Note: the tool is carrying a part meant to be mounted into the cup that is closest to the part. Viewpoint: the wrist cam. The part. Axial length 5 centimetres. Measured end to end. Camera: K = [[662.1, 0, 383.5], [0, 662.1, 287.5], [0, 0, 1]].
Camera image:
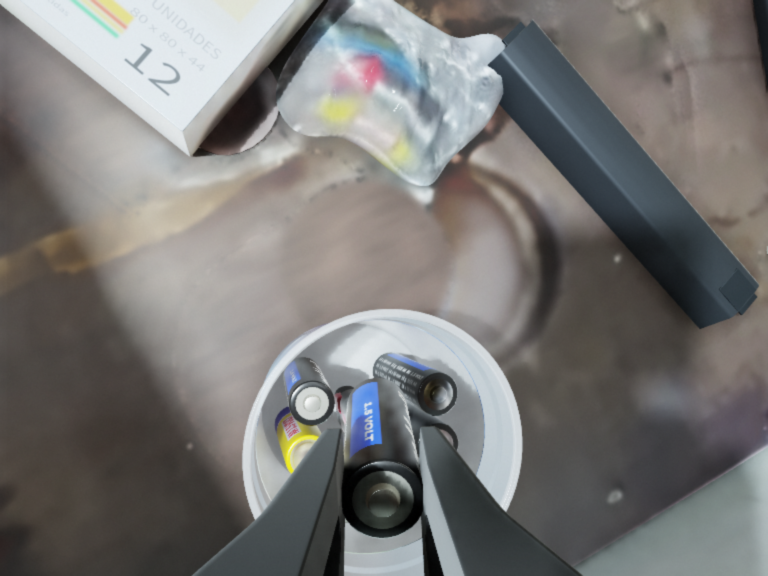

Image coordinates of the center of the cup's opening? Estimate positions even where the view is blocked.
[389, 452]
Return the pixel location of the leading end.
[376, 405]
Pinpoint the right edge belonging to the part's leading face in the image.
[406, 406]
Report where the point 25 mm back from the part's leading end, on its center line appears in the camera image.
[379, 445]
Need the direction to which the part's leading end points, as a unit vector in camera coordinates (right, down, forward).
[-0.03, -0.14, 0.99]
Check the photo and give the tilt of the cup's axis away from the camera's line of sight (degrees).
20 deg
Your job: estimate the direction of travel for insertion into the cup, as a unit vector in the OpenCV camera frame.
[-0.23, -0.02, 0.97]
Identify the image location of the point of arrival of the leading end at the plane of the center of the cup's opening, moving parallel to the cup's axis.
[354, 386]
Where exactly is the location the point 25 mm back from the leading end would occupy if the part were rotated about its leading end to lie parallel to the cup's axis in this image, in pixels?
[403, 429]
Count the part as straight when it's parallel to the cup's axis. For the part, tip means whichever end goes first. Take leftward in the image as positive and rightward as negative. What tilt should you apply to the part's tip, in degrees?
11°
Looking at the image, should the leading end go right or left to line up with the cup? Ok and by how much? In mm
right, 10.1 mm
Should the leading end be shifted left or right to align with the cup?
right
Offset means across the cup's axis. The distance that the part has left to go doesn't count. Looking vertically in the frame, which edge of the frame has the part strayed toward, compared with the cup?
The top edge
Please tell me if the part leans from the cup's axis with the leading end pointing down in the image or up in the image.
up
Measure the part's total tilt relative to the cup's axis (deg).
13 deg
